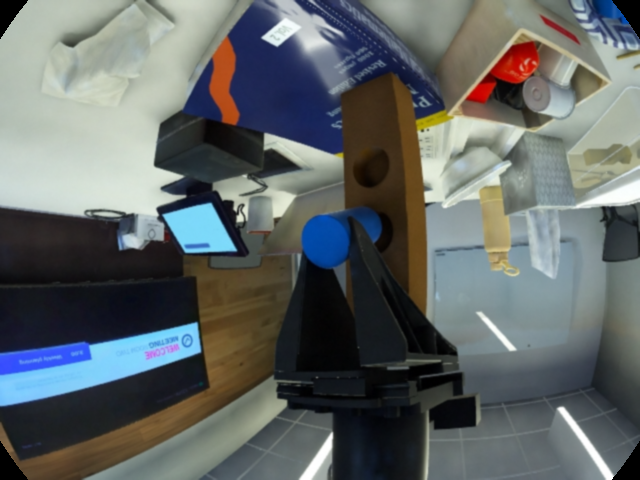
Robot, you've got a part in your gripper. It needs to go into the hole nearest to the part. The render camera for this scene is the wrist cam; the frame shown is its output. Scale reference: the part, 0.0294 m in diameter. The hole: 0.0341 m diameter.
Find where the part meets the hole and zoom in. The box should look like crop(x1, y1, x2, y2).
crop(230, 140, 390, 300)
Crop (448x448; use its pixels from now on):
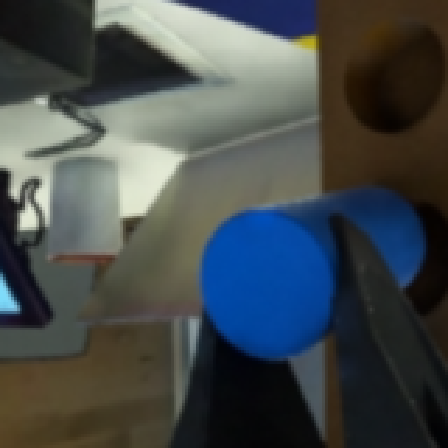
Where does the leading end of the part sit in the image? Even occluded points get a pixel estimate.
[371, 241]
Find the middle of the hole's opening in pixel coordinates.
[400, 258]
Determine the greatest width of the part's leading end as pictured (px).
112 px
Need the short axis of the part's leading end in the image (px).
103 px
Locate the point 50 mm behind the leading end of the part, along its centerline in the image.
[286, 276]
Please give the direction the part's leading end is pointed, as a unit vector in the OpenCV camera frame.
[0.49, -0.19, 0.85]
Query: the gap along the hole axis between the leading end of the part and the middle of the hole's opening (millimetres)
9.0 mm
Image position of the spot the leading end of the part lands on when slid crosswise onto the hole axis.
[382, 256]
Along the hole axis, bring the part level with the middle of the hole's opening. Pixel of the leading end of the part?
[390, 244]
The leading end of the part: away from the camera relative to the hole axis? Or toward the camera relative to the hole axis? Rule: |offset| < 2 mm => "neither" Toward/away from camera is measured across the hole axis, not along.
away
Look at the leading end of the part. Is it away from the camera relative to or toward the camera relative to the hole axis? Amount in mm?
away, 3.9 mm
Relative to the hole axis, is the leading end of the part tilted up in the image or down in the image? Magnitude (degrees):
up, 11°
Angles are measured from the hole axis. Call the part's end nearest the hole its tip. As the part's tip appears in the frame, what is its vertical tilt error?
Tip tilted up
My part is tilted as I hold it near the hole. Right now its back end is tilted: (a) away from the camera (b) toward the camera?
b
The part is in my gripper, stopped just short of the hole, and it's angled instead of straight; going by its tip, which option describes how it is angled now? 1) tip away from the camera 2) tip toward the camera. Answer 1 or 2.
1
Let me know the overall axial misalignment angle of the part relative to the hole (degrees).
19°
